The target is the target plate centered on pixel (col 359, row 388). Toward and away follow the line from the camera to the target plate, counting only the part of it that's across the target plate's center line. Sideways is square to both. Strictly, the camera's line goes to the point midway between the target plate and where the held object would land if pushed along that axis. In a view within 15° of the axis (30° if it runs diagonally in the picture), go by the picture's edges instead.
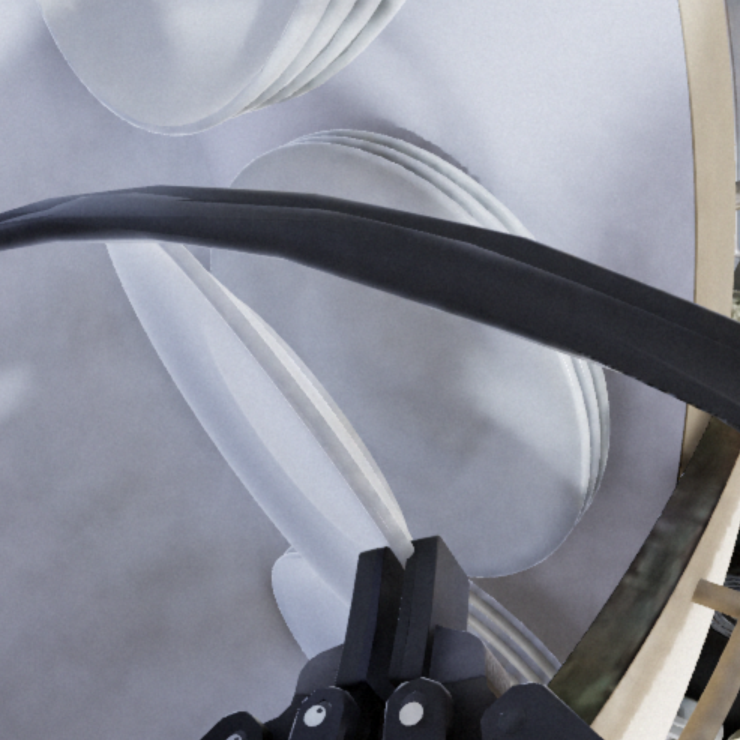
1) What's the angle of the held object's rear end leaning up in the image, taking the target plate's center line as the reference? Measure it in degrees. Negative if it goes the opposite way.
0
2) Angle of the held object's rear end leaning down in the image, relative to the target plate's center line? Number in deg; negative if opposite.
0
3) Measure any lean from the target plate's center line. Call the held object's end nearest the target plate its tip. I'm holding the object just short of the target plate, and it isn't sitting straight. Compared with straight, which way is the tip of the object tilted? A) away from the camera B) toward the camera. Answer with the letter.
B
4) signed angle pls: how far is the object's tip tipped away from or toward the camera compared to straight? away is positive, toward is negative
-14°
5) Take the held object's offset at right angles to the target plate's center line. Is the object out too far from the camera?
No
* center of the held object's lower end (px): [299, 429]
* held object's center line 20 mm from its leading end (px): [257, 459]
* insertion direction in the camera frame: [0.72, -0.42, 0.55]
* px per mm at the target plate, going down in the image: 2.3
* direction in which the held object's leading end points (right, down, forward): [0.78, -0.52, 0.34]
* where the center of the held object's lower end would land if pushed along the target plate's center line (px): [373, 375]
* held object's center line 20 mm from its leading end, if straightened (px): [260, 456]
